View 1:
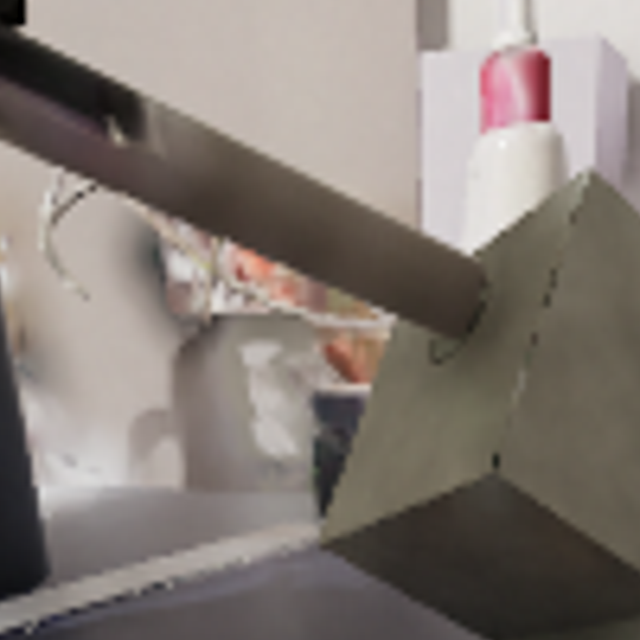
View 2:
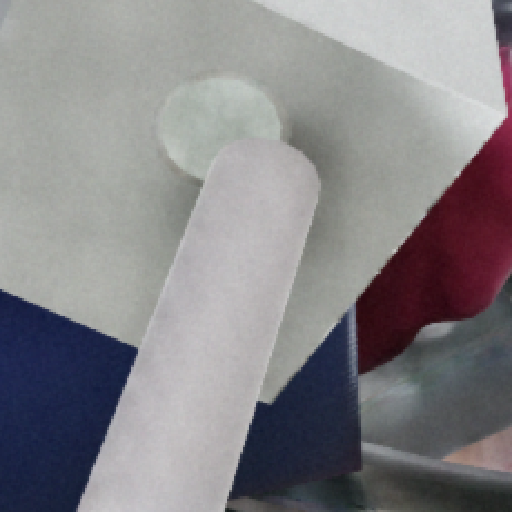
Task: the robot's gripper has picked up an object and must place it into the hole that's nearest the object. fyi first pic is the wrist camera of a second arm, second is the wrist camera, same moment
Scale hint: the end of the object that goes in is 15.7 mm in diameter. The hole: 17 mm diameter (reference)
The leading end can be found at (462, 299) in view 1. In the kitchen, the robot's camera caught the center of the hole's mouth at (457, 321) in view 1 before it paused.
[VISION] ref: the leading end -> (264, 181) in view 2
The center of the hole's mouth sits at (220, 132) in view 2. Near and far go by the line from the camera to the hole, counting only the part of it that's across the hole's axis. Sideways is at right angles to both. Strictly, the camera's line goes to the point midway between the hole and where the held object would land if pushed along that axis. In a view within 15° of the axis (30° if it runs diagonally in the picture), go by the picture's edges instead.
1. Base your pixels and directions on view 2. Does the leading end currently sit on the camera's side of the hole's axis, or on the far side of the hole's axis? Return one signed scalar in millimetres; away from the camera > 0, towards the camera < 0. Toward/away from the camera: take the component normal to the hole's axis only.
4.4
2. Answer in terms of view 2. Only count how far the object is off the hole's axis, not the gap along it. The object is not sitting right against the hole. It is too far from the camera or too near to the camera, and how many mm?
Too far from the camera, by 4.4 mm.
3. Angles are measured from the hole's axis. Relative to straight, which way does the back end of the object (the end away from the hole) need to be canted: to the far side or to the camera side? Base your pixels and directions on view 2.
Camera side
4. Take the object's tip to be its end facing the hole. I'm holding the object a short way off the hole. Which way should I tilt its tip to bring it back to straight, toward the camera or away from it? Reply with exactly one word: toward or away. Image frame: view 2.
away
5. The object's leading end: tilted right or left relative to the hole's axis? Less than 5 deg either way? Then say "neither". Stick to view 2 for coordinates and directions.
Right
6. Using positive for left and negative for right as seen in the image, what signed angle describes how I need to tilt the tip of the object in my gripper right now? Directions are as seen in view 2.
7.9°
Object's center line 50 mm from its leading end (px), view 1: (227, 189)
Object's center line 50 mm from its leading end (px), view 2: (168, 459)
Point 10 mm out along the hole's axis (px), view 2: (213, 171)
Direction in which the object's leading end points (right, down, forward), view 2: [0.34, -0.77, 0.54]
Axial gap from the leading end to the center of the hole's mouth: 4.4 mm
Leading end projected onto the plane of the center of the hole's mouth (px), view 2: (266, 164)
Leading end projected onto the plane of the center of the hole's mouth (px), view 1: (479, 312)
